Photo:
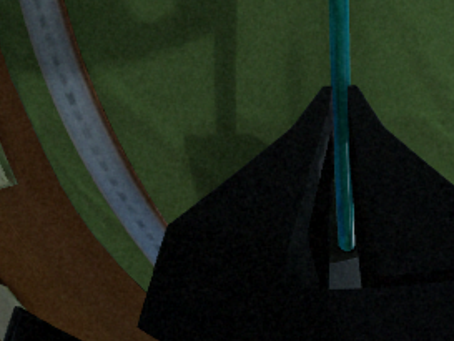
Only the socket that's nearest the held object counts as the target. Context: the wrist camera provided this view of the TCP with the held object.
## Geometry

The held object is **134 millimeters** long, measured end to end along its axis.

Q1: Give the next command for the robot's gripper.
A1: Tilt the held object's tail end 5 degrees closer to the camera, pivoting on its leading end. Shift the held object 2.6 mm farther from the camera. Then push it straight in.
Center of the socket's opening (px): (347, 246)
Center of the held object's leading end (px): (346, 246)
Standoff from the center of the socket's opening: 2.7 mm
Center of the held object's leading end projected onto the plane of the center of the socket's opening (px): (346, 250)
